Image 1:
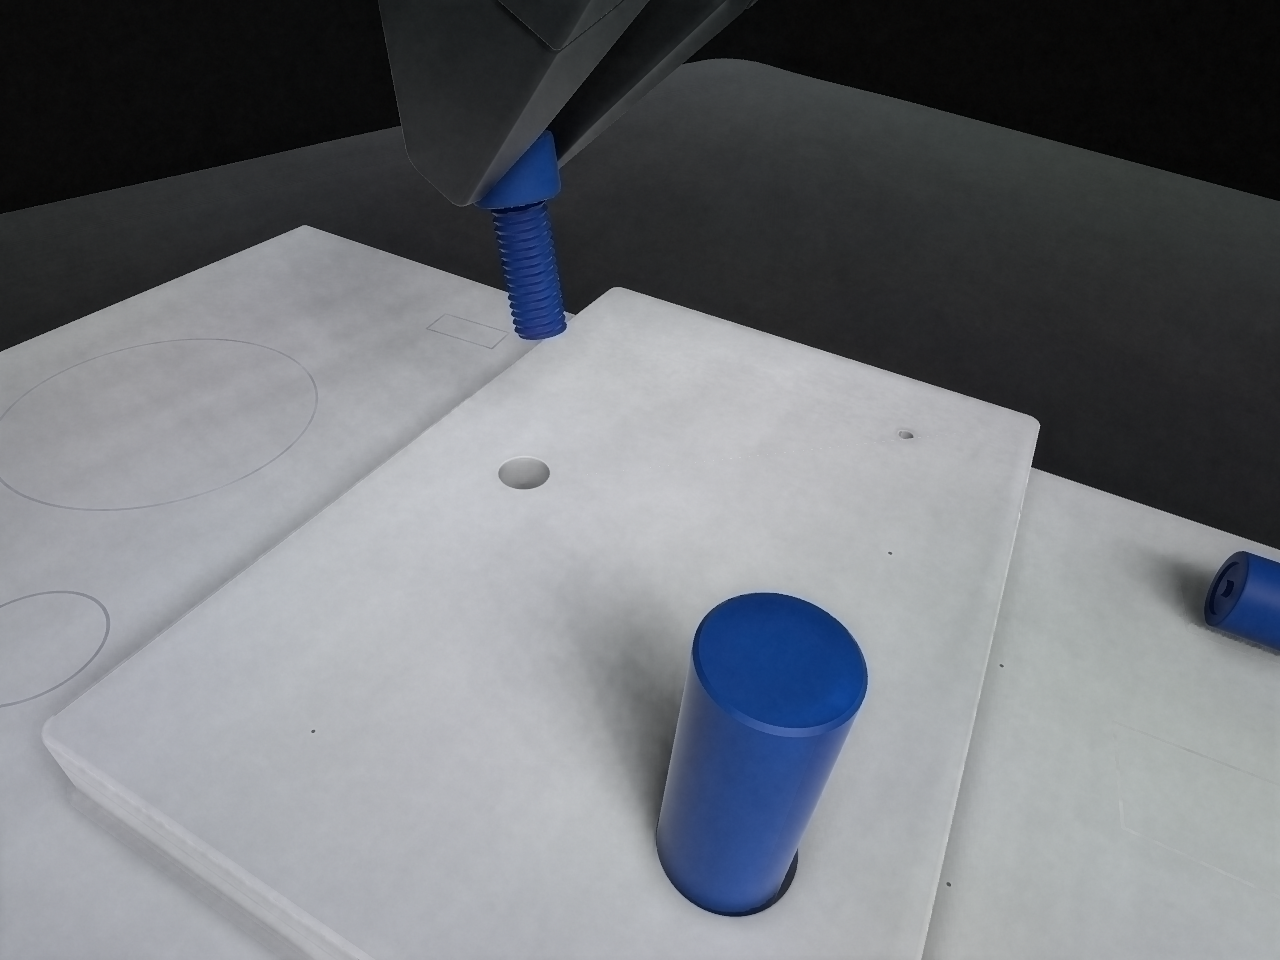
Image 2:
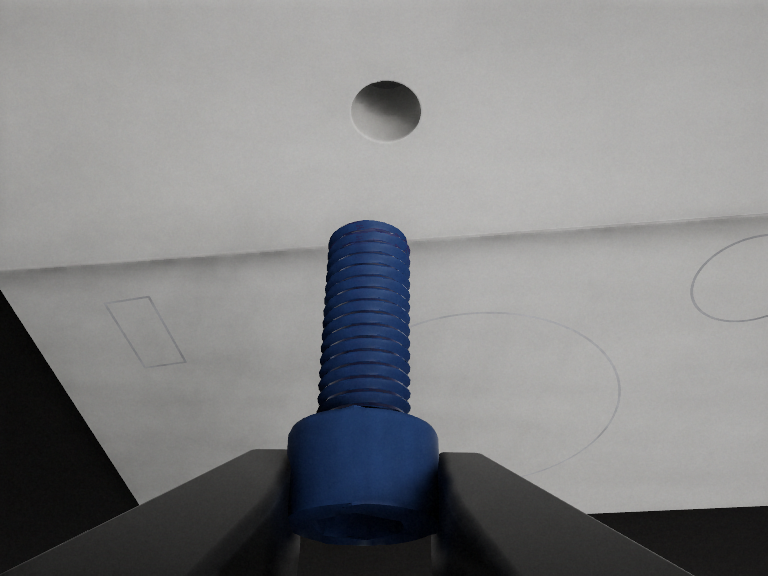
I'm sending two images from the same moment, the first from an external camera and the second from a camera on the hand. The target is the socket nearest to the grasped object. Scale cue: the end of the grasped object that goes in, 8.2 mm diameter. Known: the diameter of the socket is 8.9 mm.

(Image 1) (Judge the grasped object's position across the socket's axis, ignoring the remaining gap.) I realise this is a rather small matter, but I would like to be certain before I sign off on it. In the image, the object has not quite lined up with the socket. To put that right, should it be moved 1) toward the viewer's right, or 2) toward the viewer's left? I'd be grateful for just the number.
2
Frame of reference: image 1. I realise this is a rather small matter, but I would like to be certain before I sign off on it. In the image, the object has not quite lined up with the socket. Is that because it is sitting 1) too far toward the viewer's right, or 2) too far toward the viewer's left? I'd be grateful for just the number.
1
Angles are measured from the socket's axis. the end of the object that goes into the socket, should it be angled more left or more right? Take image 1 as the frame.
left
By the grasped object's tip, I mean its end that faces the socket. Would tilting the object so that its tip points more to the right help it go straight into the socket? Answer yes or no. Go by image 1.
no
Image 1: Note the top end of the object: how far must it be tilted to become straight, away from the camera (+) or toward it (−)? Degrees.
-9°
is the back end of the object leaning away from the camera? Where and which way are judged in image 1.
yes
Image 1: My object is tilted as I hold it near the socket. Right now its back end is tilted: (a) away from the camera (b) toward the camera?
a
